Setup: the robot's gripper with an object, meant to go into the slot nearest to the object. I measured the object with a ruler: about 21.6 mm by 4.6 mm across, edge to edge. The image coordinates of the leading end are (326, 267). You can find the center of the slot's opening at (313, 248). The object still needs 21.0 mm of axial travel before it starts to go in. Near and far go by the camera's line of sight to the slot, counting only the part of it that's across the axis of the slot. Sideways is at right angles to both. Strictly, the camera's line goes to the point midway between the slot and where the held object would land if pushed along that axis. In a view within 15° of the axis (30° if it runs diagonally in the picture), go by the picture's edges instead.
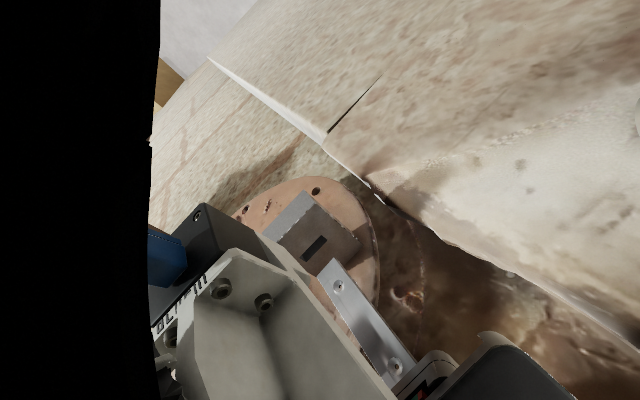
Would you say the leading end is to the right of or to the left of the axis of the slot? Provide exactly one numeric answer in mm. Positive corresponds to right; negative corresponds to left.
0.4
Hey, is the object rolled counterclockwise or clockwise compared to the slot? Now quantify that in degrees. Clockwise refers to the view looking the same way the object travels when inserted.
Counterclockwise, 4°
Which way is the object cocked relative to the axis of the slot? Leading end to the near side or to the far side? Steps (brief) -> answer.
If it were straight, the object would be seen about 50° from end-on
It's seen about 53° from end-on
Its tail end leans 53 - 50 = 3° to the far side, so its leading end points to the near side
Answer: Near side
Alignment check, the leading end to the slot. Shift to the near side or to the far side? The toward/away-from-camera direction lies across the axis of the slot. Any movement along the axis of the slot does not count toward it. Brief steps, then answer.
Leading end at (326, 267), slot at (313, 248)
Gap along the axis ≈ 21.0 mm
Pushed straight in, it lands at (316, 251)
Its miss has a component of 3.7 px to the far side
Scale that way ≈ 0.83 px/mm
Offset = 3.7 / 0.83 = 4.5 mm
Answer: Near side
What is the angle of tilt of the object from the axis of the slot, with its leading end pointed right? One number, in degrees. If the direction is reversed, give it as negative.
-1
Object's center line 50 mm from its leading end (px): (362, 317)
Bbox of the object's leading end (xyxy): [315, 256, 337, 278]
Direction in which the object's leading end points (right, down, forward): [-0.45, -0.48, 0.75]
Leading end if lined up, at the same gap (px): (324, 264)
